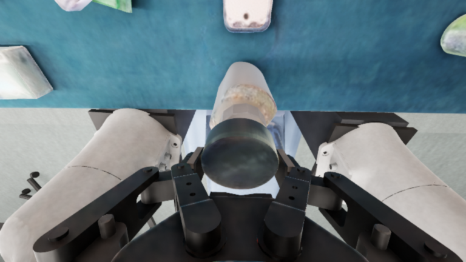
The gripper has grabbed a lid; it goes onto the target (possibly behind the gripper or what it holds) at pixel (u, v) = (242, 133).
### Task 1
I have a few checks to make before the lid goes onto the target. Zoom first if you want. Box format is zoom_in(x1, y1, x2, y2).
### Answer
zoom_in(180, 70, 300, 190)
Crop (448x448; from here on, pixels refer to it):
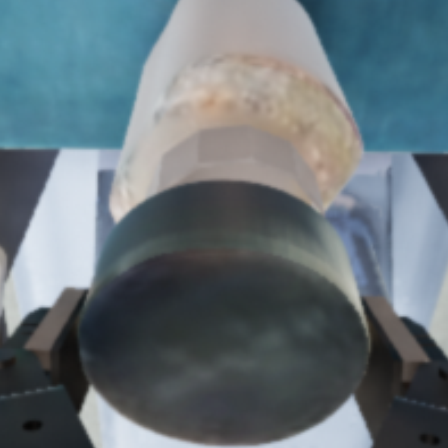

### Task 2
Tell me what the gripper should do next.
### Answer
Move the lid 3.3 mm to the right and 11.8 mm further from the camera. Then push it straight on.

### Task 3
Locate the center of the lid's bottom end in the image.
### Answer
(223, 286)

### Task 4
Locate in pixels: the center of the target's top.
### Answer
(234, 238)

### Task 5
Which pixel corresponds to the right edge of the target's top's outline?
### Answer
(327, 235)

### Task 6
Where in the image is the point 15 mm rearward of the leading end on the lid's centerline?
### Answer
(223, 330)

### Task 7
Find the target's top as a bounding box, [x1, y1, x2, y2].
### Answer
[142, 158, 325, 306]

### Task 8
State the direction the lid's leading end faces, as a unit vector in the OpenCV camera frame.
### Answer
[0.04, -0.58, 0.81]

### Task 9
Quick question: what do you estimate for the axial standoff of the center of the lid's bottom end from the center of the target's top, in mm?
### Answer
35.5 mm

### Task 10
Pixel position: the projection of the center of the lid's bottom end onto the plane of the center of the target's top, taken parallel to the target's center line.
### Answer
(221, 206)

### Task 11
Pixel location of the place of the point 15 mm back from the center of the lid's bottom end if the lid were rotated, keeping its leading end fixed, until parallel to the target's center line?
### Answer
(224, 330)
